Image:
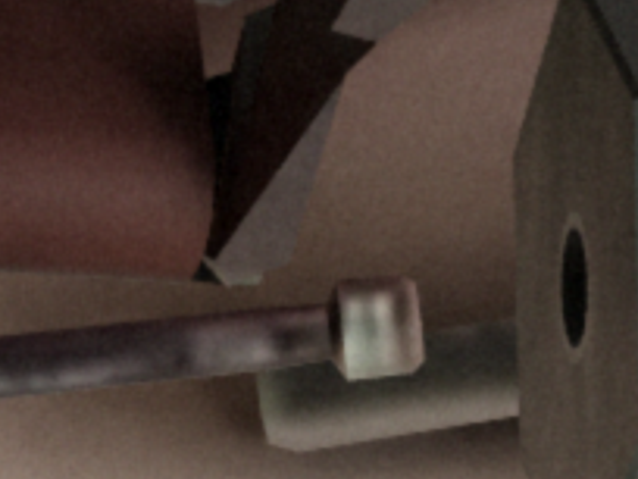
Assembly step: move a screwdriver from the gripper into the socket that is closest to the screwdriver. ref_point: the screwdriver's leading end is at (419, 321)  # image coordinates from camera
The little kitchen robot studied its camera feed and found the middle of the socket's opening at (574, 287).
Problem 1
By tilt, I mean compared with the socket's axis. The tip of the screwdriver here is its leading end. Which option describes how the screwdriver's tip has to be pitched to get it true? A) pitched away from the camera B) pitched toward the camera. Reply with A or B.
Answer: A
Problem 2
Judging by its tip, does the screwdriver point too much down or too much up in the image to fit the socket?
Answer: up
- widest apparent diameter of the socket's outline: 121 px
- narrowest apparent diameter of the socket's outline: 26 px
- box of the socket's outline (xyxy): [561, 227, 587, 347]
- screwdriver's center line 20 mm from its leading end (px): (105, 355)
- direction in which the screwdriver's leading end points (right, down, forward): [0.99, -0.11, 0.09]
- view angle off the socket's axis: 77°
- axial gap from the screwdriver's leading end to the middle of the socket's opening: 10.5 mm
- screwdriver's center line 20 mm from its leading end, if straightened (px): (107, 323)
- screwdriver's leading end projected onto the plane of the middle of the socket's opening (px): (579, 320)
